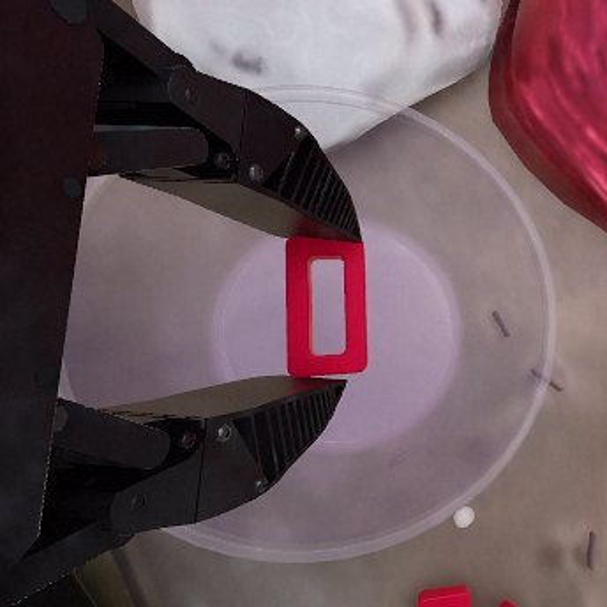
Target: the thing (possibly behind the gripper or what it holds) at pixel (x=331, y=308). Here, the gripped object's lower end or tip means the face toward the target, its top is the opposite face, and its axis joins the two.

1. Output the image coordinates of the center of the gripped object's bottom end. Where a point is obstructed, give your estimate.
(329, 307)

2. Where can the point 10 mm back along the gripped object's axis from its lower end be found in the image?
(326, 304)

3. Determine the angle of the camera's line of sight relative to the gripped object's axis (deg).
6

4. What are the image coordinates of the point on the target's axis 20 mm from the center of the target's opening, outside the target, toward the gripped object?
(322, 300)

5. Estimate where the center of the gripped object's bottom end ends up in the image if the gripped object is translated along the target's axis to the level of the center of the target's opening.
(330, 307)

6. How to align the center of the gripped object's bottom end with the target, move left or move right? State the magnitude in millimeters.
0 mm

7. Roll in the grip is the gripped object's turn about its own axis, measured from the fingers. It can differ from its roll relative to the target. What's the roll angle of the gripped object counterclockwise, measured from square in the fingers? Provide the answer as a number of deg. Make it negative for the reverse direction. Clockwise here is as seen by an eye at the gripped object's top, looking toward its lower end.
7

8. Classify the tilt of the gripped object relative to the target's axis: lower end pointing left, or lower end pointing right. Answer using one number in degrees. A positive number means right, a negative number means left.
-3
